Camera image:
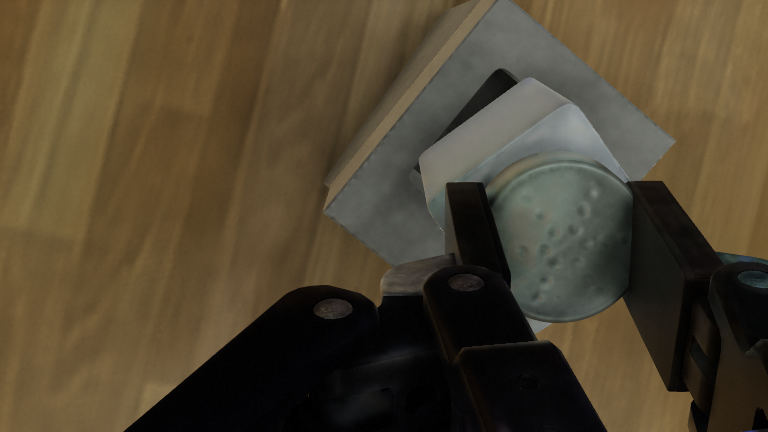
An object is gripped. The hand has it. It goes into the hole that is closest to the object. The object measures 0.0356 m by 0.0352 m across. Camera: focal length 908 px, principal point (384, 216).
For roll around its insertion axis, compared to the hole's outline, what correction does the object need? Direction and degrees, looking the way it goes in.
Counterclockwise 14°
